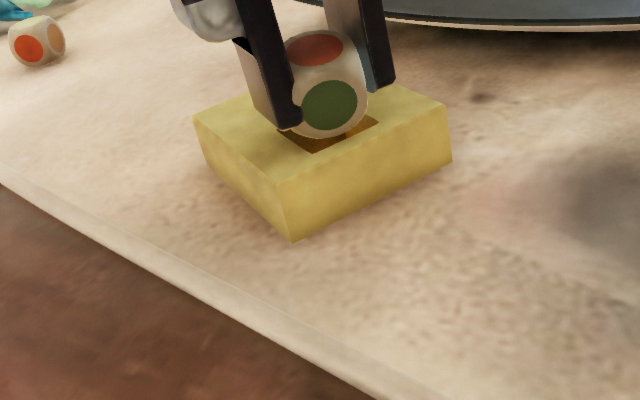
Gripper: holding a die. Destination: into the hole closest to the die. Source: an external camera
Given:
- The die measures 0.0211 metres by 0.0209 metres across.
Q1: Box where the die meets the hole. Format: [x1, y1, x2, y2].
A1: [250, 30, 420, 200]
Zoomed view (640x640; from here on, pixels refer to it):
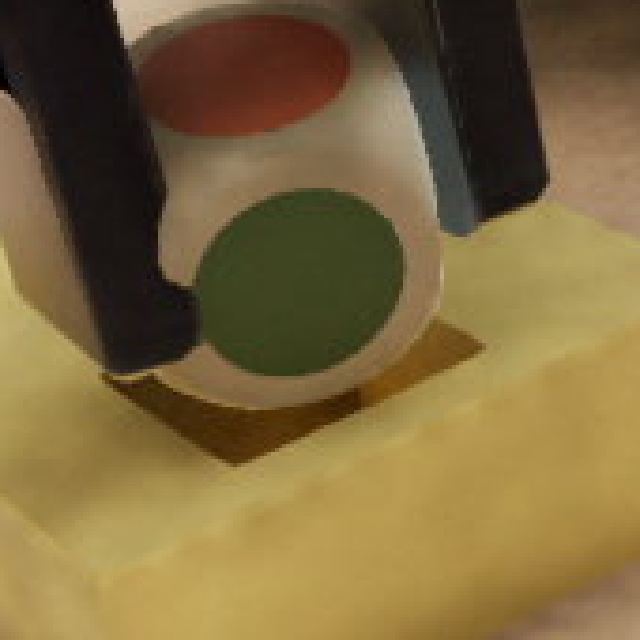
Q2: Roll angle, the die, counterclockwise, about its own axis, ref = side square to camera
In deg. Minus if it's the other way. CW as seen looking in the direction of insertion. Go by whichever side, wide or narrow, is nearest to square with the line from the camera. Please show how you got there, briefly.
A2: Across its bottom, its midline runs from (145, 358) to (416, 289)
Square to the camera, that would run from (142, 344) to (421, 302)
So it's rolled about 9° counterclockwise
Answer: 9
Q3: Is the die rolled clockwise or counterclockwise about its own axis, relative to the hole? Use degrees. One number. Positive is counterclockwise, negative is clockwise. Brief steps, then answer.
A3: Across its bottom, its midline runs from (145, 358) to (416, 289)
Matched to the hole, that would run from (161, 382) to (397, 267)
So it's rolled about 18° clockwise
Answer: -18
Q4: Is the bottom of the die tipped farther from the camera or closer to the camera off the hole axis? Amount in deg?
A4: Farther, 12 degrees
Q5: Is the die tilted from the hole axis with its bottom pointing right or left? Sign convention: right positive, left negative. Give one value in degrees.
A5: -4
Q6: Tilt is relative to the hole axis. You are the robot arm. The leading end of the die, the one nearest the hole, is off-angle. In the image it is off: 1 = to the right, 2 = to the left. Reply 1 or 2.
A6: 2
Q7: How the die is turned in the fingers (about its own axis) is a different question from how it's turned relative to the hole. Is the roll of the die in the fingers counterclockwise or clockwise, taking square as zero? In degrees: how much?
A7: Clockwise, 14 degrees
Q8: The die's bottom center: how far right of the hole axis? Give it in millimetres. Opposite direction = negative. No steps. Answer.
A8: 0.2
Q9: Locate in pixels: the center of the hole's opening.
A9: (287, 361)
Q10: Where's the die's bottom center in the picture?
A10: (281, 323)
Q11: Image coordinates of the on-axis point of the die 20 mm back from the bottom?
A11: (246, 89)
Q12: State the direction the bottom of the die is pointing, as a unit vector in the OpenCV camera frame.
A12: [0.12, 0.71, 0.69]
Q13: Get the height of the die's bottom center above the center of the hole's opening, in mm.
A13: 3.1 mm
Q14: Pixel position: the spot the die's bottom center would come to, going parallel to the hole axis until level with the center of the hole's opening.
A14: (290, 361)
